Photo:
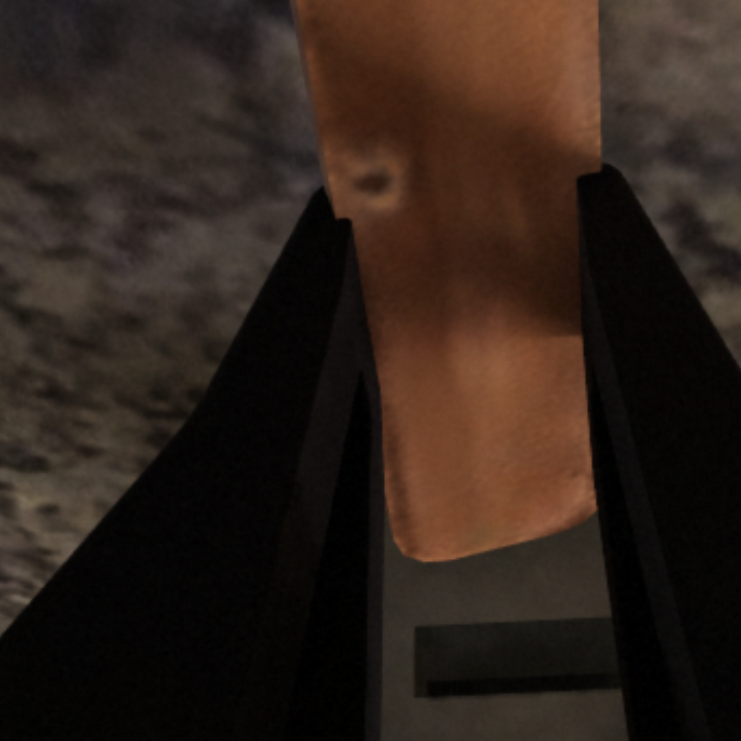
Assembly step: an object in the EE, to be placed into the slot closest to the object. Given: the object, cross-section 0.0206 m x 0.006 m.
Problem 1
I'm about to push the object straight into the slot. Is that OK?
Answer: No. Swing the object's tail end 7.4° nearer to the camera, pivoting on its leading end. Turn it 14.0° clockwise, as seen from its tail end. Then guide it straight in.
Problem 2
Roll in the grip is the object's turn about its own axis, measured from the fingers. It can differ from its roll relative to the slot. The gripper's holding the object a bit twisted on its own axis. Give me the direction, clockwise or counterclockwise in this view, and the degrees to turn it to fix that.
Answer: Clockwise, 13.1°
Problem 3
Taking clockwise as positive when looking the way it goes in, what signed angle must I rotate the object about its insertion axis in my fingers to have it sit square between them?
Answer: 13.1°
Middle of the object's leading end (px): [496, 522]
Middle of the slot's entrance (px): [518, 656]
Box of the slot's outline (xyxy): [413, 616, 626, 698]
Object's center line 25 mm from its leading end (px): [478, 342]
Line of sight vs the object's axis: 37.7°
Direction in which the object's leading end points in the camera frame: [0.10, 0.67, 0.73]
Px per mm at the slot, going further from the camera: 8.2
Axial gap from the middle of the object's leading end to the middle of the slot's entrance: 30.7 mm
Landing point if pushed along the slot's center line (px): [515, 660]
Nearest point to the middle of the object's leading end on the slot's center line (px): [500, 518]
